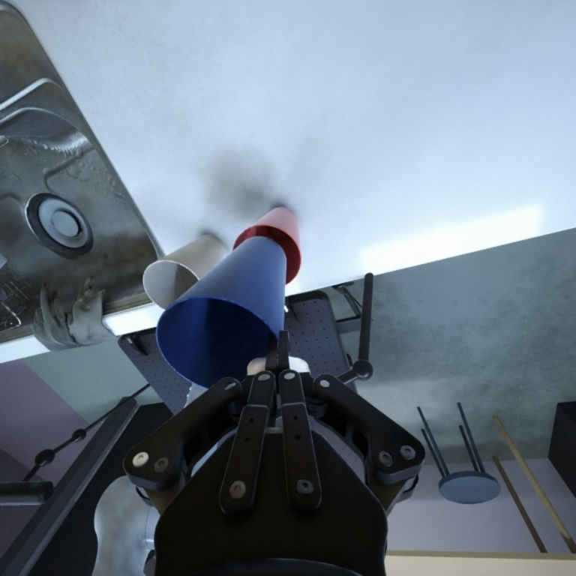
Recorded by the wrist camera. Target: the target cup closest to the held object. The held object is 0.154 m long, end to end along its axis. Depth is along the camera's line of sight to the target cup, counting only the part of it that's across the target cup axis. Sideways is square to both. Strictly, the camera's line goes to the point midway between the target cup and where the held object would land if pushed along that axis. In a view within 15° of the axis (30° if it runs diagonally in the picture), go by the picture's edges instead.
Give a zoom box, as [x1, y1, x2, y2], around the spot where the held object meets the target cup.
[160, 190, 420, 450]
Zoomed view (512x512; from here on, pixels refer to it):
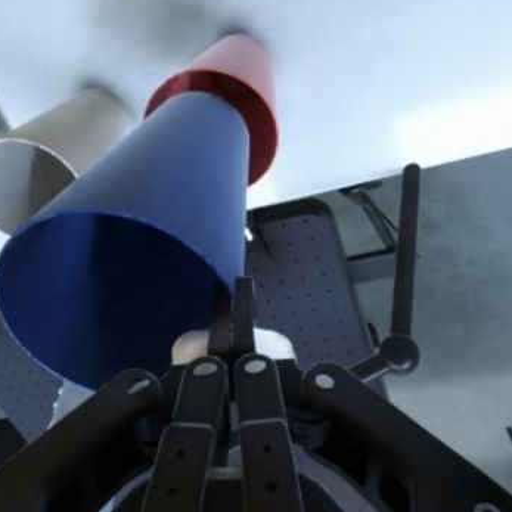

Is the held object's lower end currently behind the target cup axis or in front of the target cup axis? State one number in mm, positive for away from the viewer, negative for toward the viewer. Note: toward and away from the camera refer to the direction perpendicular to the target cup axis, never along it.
-9

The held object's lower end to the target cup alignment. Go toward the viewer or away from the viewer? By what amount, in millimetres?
9 mm away

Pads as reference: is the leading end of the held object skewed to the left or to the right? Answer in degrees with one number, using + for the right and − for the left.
7

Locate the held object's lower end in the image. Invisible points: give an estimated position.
(200, 137)

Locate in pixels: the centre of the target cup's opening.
(210, 136)

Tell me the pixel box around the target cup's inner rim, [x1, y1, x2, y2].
[144, 70, 277, 194]

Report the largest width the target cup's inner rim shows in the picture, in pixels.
135

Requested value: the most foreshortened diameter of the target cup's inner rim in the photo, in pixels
120

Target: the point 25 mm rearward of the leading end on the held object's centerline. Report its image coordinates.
(191, 155)

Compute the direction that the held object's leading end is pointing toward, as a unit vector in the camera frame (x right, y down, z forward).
[0.12, -0.51, 0.85]

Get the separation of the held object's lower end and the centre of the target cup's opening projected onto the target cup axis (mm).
26

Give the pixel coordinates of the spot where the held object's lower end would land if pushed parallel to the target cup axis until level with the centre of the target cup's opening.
(208, 121)

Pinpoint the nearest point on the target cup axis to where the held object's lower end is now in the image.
(202, 153)
